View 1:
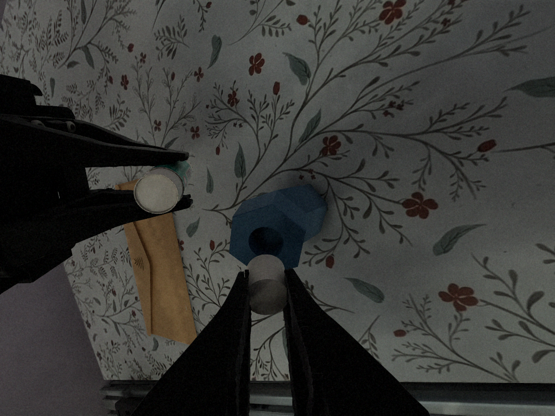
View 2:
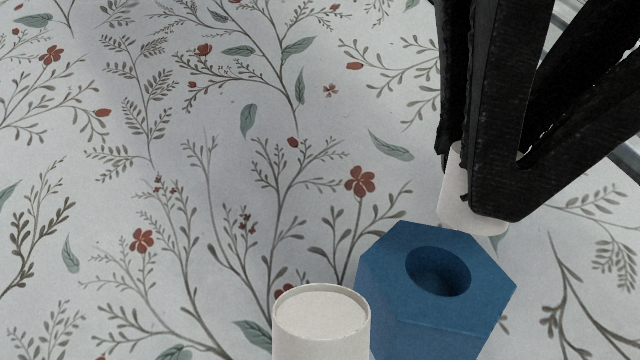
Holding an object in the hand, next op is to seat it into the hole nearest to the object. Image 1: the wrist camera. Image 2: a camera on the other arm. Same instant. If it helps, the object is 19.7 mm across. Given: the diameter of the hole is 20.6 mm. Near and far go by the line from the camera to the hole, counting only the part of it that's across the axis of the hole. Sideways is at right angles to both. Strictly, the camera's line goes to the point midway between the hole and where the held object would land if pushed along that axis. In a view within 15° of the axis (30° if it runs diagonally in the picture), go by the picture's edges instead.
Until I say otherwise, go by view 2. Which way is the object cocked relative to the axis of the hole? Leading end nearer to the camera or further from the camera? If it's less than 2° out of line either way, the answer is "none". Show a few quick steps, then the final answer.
If it were straight, the object would be seen about 54° from end-on
It's seen about 63° from end-on
Its back end leans 63 - 54 = 9° further from the camera, so its leading end points nearer to the camera
So: Nearer

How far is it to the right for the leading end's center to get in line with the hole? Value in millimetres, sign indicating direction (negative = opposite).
-3.3

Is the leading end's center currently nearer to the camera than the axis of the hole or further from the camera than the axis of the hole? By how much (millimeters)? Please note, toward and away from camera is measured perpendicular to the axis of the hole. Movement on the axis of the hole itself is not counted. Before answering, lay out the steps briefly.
View 2: leading end at (471, 217), hole at (437, 269)
View 1: leading end at (265, 270), hole at (265, 242)
Let g be the gap along the axis, d the offset away from view 2's camera, and s the offset to the right in view 2
s ≈ 3.3 mm
In view 2 it looks 17.6 mm out along the axis: 0.72 g + 0.69 d - 0.01 s = 17.6
In view 1 it looks 4.2 mm across the axis (right is positive): 0.98 d - 0.2 s = 4.2
Solving: g = 19.7 mm, d = 5.0 mm
So: 5.0 mm further

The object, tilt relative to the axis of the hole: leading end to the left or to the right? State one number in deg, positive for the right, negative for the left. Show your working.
Leading end at (471, 217)
10 mm back along its center line: (479, 186)
If it were straight, that would be at (482, 190)
The difference has a component of 4.0 px to the left
At about 3.86 px/mm, that's 4.0 / 3.86 = 1.0 mm
Its back end leans asin(1.0 / 10) = 6° that way, so its leading end points to the right
So: 6

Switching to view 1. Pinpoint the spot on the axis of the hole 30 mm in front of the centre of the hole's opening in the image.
(255, 274)

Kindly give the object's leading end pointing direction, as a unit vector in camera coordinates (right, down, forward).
[-0.07, -0.35, 0.94]

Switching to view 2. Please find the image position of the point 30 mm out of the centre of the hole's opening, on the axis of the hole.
(467, 194)

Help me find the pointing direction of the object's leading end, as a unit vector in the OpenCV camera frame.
[-0.07, 0.90, 0.43]

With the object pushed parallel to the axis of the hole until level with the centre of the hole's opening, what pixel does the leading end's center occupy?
(451, 264)

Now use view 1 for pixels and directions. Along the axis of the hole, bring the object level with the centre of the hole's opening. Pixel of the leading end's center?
(270, 250)
